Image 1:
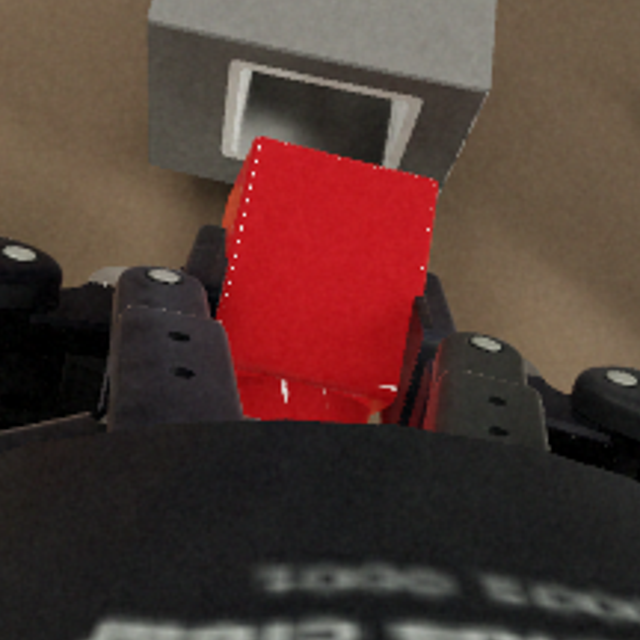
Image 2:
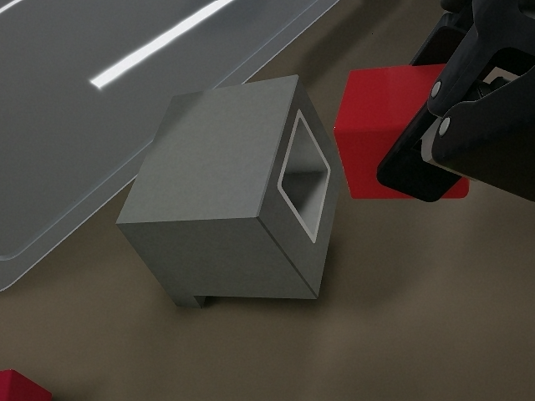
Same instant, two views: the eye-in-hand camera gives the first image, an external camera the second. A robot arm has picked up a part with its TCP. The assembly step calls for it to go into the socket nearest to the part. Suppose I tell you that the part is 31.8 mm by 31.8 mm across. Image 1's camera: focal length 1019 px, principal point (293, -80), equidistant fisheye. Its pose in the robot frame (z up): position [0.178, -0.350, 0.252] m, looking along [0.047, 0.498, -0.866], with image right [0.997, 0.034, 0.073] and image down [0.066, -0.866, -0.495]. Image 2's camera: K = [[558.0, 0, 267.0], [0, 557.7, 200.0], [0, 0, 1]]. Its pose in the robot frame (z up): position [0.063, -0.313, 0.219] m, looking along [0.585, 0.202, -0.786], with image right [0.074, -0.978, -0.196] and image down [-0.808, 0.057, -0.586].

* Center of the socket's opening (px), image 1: (315, 129)
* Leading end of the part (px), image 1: (327, 191)
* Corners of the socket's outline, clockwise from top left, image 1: (241, 68), (410, 102), (380, 182), (231, 152)
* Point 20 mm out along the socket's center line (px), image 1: (298, 216)
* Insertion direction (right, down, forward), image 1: [0.18, -0.71, 0.68]
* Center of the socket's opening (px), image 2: (306, 177)
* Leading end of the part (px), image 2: (351, 134)
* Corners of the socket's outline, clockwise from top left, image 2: (299, 115), (328, 170), (313, 237), (280, 185)
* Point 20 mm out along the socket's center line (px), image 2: (357, 173)
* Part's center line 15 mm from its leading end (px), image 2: (395, 132)
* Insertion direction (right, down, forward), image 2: [-0.89, 0.05, 0.46]
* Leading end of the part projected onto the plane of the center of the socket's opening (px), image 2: (293, 141)
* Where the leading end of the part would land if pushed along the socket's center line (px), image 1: (345, 90)

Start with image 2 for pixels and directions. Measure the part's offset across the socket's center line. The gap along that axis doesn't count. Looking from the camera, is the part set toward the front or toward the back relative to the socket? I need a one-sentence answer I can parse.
It is set toward the front.

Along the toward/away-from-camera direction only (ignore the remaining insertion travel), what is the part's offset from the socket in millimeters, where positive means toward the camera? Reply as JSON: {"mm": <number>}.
{"mm": 9.5}

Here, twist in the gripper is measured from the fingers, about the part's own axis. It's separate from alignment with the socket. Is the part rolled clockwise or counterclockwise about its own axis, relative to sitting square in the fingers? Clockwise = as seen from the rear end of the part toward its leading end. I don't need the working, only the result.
Clockwise

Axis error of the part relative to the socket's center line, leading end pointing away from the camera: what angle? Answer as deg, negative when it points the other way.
-4

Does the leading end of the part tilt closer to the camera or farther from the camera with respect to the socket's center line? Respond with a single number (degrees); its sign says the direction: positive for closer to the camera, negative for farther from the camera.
4

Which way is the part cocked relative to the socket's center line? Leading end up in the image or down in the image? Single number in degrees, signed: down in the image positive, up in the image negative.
-4

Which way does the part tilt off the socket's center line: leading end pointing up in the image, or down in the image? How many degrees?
Up, 4 degrees

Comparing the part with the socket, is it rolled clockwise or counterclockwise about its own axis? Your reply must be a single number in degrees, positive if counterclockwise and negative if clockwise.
-7

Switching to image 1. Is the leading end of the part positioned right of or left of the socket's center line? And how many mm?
Right, 4.4 mm
